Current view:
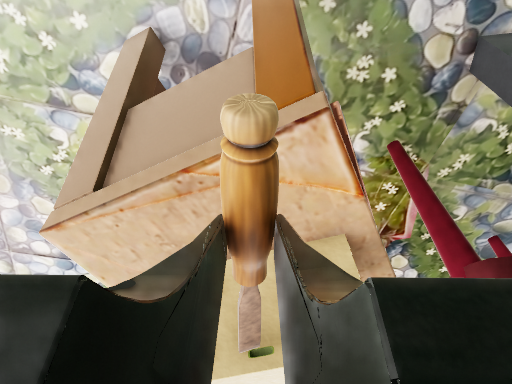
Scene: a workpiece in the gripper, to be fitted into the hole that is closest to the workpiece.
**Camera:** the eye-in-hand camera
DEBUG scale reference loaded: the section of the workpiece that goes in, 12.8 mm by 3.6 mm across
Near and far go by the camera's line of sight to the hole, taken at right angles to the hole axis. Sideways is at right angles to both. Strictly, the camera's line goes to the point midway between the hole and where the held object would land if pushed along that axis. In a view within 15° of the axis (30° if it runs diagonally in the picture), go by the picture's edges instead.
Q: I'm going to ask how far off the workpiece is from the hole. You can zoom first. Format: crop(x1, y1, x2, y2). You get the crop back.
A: crop(170, 284, 270, 384)
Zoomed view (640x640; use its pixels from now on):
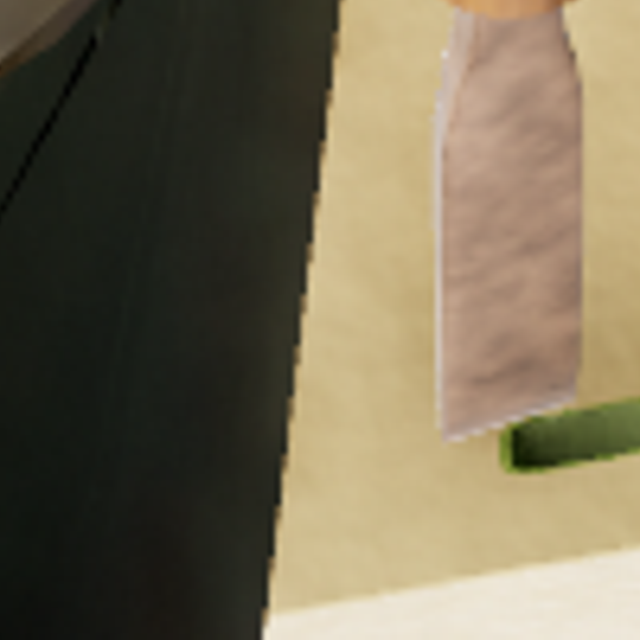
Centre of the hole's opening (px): (583, 435)
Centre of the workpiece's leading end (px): (509, 420)
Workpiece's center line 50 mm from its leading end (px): (512, 103)
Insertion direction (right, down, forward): [0.25, 0.74, 0.63]
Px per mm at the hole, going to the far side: 10.2
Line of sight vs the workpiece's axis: 27 deg
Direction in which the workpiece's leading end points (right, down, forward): [-0.02, 0.77, 0.64]
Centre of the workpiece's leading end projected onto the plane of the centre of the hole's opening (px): (521, 441)
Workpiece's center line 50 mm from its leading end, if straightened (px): (337, 121)
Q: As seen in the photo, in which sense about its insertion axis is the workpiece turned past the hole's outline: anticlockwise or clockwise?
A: anticlockwise
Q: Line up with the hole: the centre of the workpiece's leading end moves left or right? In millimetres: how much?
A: Right, 5.1 mm
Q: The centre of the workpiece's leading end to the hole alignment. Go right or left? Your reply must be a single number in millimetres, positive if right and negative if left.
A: 5.1
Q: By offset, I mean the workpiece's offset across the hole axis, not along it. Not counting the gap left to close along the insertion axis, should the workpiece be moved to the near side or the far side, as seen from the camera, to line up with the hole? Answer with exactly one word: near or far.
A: near
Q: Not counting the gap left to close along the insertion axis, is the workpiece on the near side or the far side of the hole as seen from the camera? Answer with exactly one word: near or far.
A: far
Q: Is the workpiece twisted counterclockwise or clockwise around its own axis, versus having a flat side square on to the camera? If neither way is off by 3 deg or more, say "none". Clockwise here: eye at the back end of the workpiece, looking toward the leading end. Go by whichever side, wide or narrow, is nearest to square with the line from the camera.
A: Counterclockwise
